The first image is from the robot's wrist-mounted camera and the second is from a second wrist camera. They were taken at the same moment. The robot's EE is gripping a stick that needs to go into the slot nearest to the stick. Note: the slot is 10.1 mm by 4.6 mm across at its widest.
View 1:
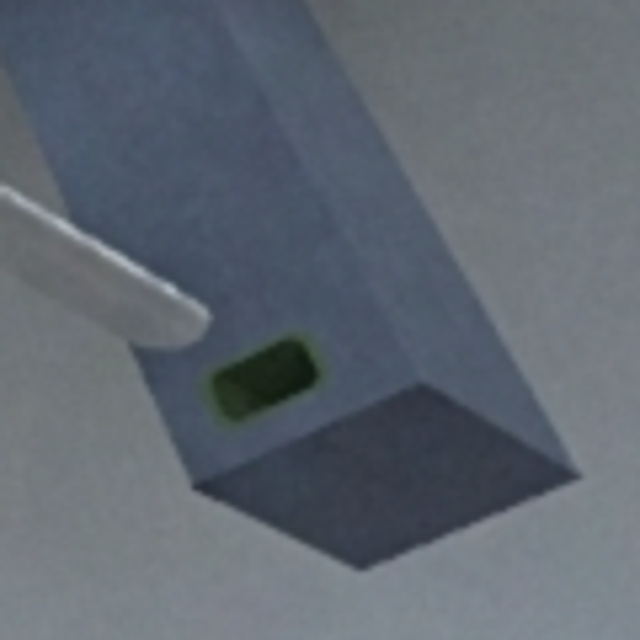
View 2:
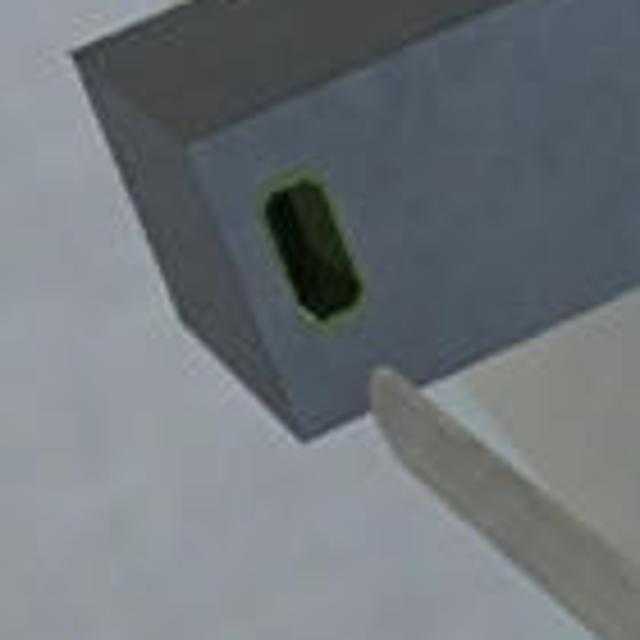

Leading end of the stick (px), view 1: [186, 335]
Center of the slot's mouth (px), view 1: [263, 379]
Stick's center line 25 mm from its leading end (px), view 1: [37, 248]
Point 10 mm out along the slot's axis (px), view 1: [213, 351]
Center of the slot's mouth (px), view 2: [312, 251]
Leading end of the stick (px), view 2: [383, 406]
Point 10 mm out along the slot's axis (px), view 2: [354, 285]
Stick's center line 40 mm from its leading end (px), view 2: [619, 606]
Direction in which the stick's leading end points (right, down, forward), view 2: [-0.36, -0.32, 0.88]
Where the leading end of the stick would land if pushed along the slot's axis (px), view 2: [279, 312]
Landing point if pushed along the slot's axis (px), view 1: [313, 407]
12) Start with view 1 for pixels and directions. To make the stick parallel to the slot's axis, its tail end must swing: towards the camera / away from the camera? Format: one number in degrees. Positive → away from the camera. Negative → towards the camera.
-1
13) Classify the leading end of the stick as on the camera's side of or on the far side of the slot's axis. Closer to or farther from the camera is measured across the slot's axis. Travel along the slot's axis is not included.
Camera's side
